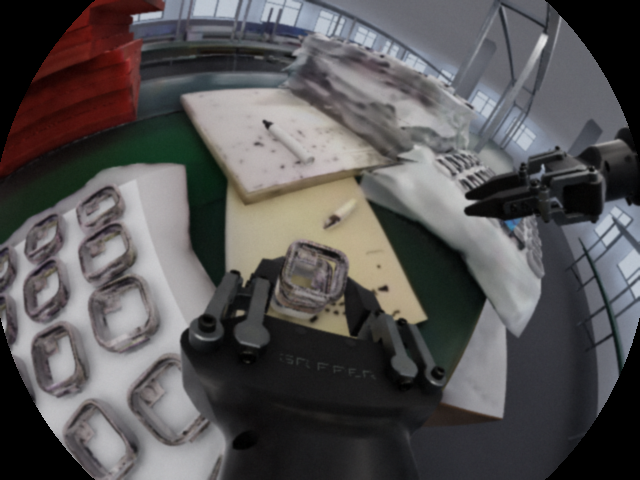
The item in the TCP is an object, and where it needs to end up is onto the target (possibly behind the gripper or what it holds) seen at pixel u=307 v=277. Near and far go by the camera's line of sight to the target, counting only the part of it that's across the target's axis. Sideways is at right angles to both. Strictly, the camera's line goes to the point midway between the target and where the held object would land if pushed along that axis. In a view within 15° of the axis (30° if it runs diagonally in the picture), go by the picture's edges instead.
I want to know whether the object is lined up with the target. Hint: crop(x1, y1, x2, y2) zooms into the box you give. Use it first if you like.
crop(220, 210, 340, 330)
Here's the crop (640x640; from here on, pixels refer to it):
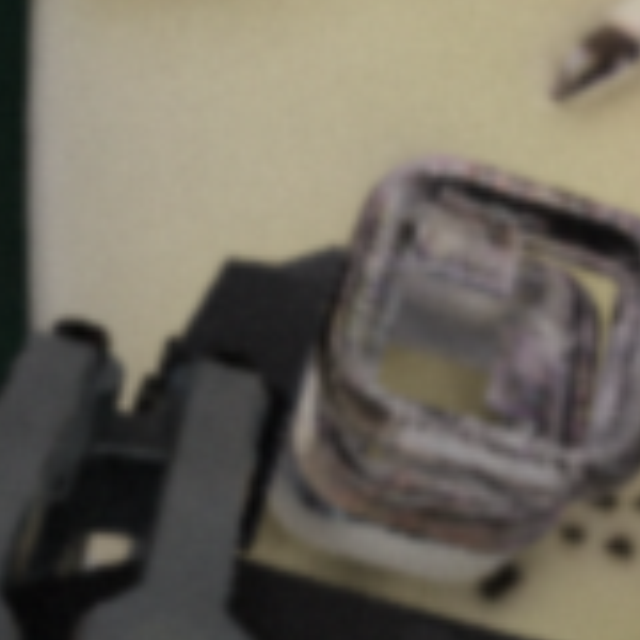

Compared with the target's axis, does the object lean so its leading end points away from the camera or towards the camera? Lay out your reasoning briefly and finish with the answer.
If it were straight, the object would be seen about 35° from end-on
It's seen about 24° from end-on
Its tail end leans 35 - 24 = 11° towards the camera, so its leading end points away from the camera
Answer: Away
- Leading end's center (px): [499, 338]
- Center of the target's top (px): [465, 362]
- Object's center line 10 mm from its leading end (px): [516, 314]
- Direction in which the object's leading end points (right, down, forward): [-0.25, 0.47, 0.85]
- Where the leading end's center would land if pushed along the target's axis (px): [482, 369]
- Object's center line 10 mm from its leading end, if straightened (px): [519, 302]
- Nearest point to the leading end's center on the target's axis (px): [482, 331]
